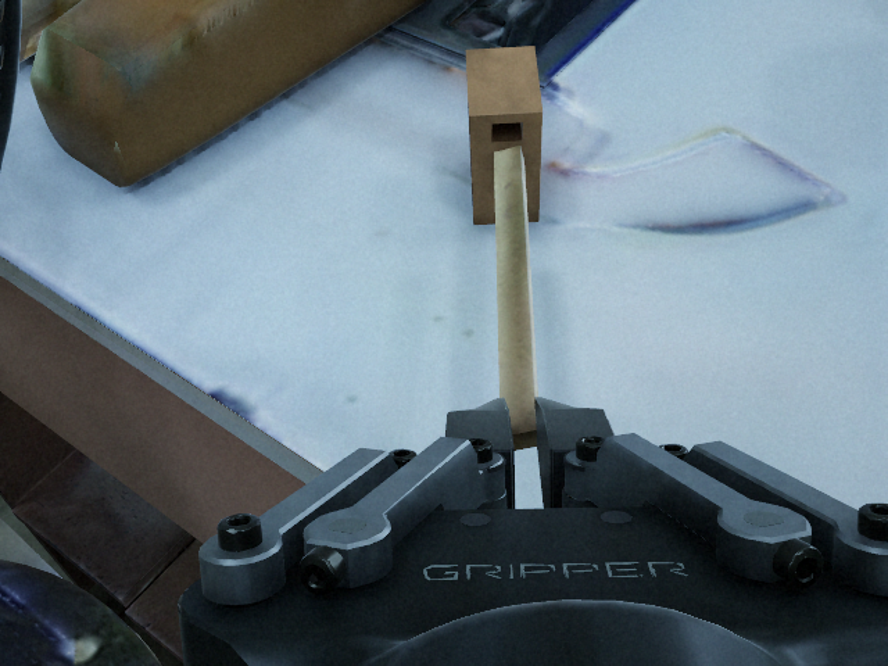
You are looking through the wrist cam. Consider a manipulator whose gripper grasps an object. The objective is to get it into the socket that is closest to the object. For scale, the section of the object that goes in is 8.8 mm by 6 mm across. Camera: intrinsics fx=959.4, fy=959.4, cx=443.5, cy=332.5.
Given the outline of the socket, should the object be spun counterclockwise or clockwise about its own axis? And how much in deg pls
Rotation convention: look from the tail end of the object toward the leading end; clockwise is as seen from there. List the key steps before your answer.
Across its leading end, its midline runs from [495, 159] to [522, 153]
Matched to the socket, that would run from [495, 156] to [523, 155]
So it's rolled about 15° counterclockwise
=> 15° clockwise
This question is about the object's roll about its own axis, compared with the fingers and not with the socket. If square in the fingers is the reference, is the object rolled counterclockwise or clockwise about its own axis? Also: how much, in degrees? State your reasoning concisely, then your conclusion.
Across its leading end, its midline runs from [495, 159] to [522, 153]
Square in the fingers, that would run from [495, 156] to [523, 156]
So it's rolled about 15° counterclockwise
=> 15° counterclockwise
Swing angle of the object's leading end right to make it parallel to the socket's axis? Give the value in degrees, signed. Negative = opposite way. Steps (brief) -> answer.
Leading end at [509, 156]
50 mm back along its center line: [514, 263]
If it were straight, that would be at [519, 274]
The difference has a component of 4.4 px left
At about 3.61 px/mm, that's 4.4 / 3.61 = 1.2 mm
Its tail end leans asin(1.2 / 50) = 1° that way, so its leading end points right
=> -1
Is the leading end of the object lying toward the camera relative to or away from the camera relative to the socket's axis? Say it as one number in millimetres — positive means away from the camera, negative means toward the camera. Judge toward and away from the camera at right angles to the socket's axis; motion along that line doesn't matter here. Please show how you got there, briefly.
Leading end at [509, 156], socket at [507, 132]
Gap along the axis ≈ 14.4 mm
Pushed straight in, it lands at [506, 126]
Its miss has a component of 5.7 px toward the camera
Scale that way ≈ 2.44 px/mm
Offset = 5.7 / 2.44 = 2.3 mm
=> -2.3
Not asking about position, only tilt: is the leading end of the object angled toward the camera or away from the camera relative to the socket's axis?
Away
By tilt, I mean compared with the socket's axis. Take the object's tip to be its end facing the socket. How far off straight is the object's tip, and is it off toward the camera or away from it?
5°, away from the camera
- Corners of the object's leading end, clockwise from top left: [493, 152], [520, 145], [525, 160], [498, 167]
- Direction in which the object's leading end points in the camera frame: [0.02, -0.72, 0.69]
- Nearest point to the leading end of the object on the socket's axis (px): [509, 162]
